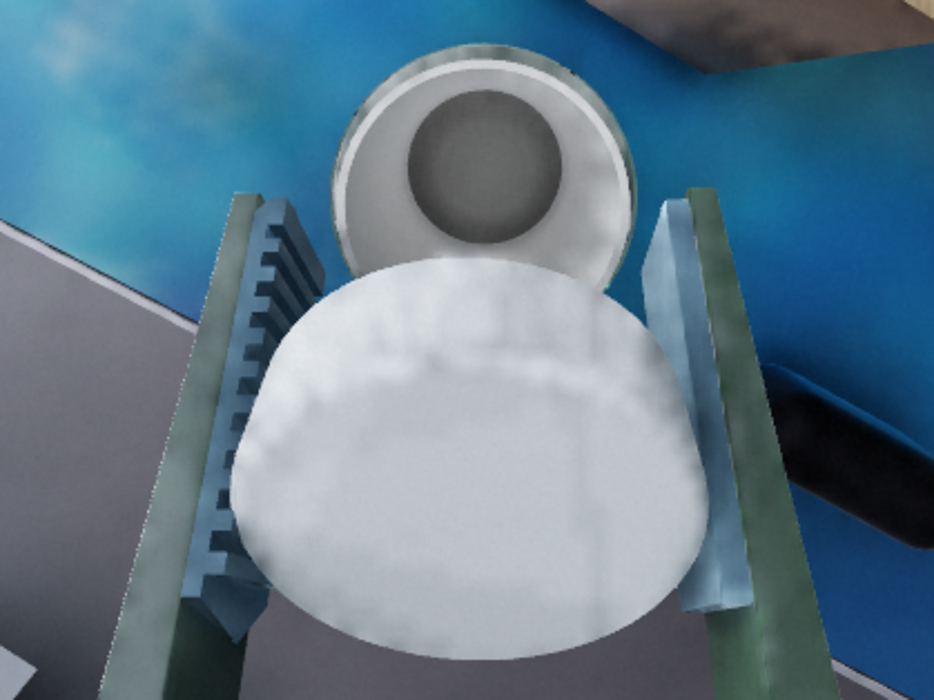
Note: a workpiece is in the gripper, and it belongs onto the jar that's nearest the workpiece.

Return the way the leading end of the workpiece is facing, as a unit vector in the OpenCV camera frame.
[0.04, -0.49, 0.87]
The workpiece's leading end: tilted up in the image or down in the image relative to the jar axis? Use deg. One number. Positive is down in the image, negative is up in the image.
-26
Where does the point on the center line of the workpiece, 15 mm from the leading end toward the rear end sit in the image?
(466, 528)
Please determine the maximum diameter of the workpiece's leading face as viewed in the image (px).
412 px
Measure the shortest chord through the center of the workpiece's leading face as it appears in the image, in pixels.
294 px
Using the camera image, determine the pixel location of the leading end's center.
(471, 417)
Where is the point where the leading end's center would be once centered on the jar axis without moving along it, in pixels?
(481, 224)
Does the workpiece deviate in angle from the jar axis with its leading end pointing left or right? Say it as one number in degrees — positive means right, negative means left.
1
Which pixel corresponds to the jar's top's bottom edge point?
(482, 353)
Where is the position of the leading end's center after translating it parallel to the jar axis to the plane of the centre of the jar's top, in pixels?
(474, 368)
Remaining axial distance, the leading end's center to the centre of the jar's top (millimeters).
Hard to tell when looking along the axis: about 13 to 25 mm. A look from the side would settle it.
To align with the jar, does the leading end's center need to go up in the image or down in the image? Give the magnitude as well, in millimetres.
Up, 23.9 mm
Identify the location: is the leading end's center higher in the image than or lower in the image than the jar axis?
Lower
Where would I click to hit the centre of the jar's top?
(482, 207)
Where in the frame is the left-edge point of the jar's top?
(334, 207)
